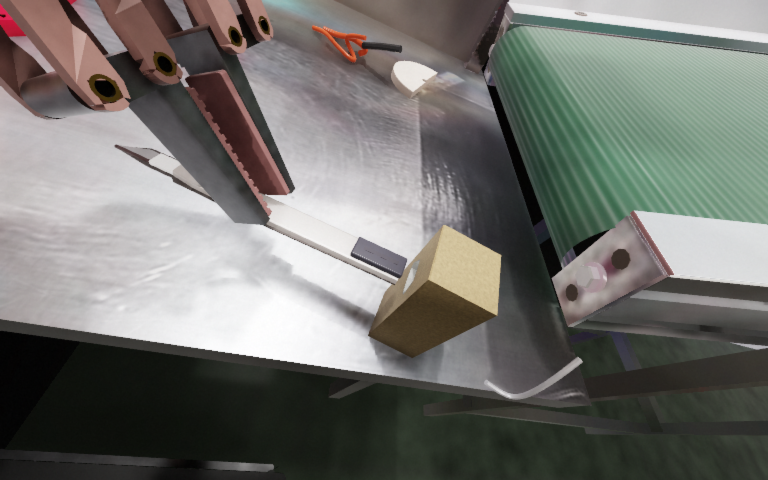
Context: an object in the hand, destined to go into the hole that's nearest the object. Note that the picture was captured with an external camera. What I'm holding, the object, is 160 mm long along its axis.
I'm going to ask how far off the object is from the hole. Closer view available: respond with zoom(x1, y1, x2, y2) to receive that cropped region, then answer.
zoom(290, 190, 450, 350)
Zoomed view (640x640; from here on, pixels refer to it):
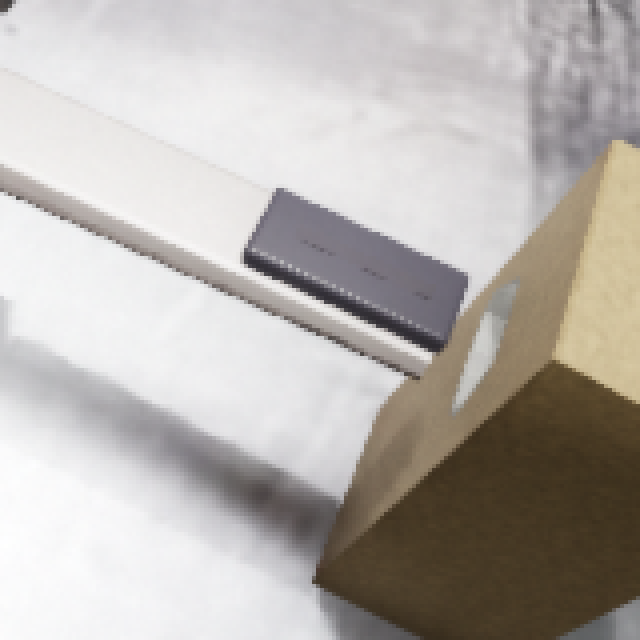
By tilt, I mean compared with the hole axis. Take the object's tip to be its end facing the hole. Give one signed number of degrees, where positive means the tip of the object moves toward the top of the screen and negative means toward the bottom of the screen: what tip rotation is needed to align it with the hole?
-3
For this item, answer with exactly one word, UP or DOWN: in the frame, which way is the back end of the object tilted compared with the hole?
DOWN
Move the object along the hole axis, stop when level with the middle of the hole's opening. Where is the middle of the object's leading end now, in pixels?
(485, 341)
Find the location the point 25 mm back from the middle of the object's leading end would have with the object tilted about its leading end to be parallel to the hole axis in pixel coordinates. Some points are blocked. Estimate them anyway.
(279, 234)
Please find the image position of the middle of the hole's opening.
(487, 339)
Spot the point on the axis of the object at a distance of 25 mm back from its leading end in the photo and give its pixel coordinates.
(275, 242)
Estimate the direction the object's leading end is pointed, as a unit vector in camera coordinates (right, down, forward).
[0.91, 0.42, 0.02]
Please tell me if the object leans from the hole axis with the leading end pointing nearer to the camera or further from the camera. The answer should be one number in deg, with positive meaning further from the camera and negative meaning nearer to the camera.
-3
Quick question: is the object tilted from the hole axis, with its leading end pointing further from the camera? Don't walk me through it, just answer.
No
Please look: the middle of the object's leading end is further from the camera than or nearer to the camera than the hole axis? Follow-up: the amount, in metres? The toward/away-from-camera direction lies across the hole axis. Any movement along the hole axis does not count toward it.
Can't tell exactly from this view: somewhere between 0.0040 m nearer and 0.0070 m further. A closer look or another angle would help.
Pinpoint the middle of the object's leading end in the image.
(450, 323)
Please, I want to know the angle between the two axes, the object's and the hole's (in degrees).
4°
